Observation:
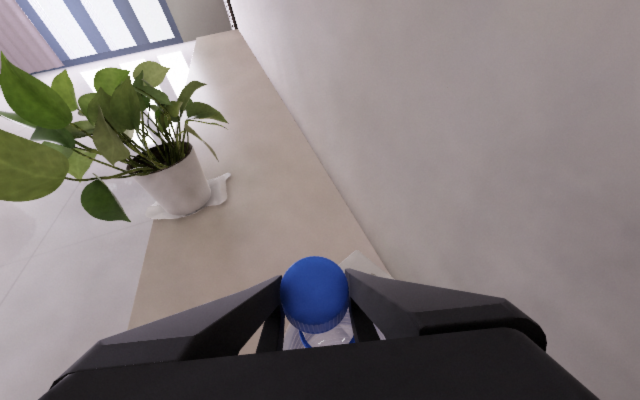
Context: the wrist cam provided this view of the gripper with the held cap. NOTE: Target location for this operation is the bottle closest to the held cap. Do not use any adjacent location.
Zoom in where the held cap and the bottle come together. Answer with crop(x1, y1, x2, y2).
crop(260, 230, 380, 350)
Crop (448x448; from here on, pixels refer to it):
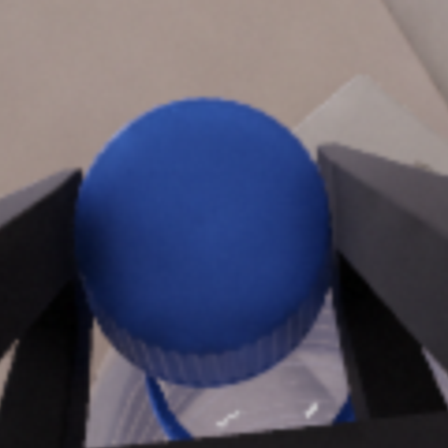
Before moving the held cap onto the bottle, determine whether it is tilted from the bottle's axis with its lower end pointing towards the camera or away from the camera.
Away
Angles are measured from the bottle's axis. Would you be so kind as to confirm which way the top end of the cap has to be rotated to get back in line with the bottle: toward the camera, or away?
Away
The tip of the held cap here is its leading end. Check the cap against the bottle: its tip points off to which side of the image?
Left
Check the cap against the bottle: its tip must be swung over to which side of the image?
Right
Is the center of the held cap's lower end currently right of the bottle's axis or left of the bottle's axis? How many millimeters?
3 mm left
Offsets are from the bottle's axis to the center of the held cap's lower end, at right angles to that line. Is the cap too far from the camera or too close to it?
Too far from the camera, by 5 mm.
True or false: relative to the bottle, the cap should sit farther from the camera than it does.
False
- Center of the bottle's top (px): (246, 311)
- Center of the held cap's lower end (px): (207, 252)
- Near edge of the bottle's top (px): (280, 422)
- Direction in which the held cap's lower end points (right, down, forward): [0.04, 0.64, 0.77]
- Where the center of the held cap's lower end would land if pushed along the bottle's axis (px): (215, 277)
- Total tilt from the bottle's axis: 8.7 degrees
